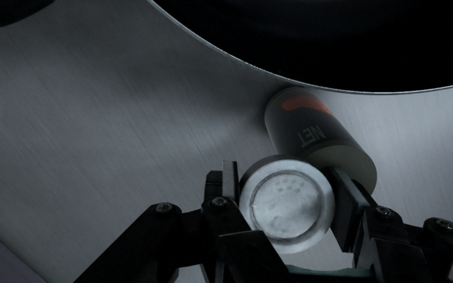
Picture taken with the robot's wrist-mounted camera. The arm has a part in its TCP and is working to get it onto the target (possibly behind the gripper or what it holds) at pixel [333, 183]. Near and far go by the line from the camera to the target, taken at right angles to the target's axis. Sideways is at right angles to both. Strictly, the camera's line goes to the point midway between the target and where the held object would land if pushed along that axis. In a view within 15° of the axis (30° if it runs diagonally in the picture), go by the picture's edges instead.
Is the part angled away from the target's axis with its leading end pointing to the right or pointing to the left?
left

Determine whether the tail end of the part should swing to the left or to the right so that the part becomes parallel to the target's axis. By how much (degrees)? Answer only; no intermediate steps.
left, 8 degrees

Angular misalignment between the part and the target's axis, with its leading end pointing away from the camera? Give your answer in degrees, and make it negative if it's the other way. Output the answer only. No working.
16

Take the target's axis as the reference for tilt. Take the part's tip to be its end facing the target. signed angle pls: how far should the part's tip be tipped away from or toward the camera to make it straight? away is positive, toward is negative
-16°

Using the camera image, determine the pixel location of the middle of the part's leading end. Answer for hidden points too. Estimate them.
[280, 198]

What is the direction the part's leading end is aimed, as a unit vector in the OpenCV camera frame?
[-0.05, -0.14, 0.99]

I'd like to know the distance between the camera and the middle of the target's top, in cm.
17.6 cm

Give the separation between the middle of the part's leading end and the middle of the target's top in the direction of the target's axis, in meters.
0.008 m

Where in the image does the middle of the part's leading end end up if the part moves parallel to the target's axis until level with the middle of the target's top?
[277, 188]

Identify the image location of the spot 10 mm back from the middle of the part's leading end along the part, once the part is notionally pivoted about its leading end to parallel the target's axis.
[284, 212]
